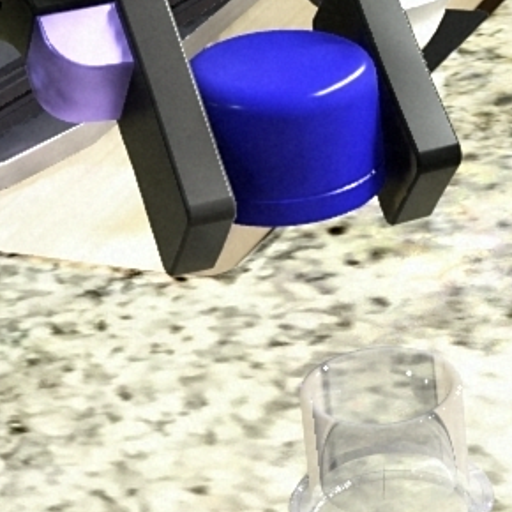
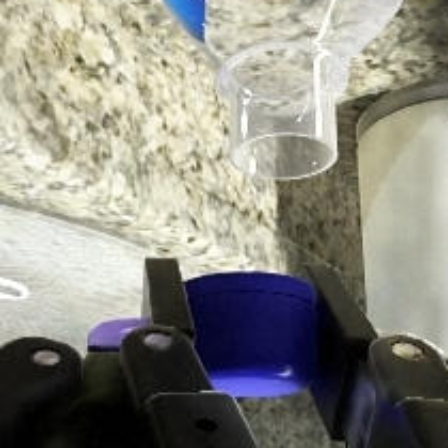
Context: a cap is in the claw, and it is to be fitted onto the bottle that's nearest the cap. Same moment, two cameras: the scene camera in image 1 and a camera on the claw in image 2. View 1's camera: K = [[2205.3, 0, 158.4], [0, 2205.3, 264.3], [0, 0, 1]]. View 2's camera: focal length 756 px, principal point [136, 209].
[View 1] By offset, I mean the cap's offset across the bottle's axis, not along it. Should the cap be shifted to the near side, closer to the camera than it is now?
Yes
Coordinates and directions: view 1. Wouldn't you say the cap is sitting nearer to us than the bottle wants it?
No
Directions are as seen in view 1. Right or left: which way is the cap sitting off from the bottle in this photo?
left
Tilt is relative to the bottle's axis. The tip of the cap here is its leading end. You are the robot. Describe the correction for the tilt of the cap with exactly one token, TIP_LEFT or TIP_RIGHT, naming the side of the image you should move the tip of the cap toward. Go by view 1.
TIP_RIGHT
